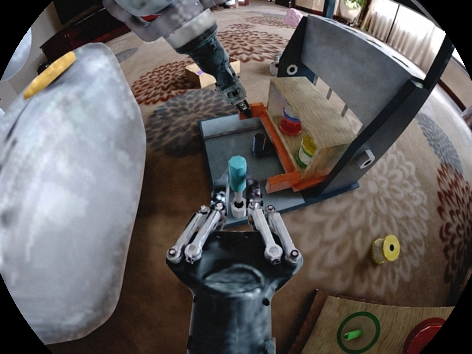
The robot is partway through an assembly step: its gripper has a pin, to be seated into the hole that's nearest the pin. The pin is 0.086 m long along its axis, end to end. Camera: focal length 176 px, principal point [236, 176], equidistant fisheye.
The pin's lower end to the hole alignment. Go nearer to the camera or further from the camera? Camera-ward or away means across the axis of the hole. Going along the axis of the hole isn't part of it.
Nearer

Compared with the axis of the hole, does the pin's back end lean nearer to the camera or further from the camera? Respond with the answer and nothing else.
Further

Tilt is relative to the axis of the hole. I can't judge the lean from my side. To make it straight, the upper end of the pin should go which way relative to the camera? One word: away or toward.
toward
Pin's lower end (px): [238, 201]
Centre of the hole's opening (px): [238, 203]
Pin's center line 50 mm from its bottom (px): [238, 181]
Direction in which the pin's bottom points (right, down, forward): [0.03, 0.58, 0.81]

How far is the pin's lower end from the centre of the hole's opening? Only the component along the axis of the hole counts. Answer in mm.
Unclear from this far: about 0 to 5 mm. A closer look would help.
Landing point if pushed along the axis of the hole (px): [238, 202]
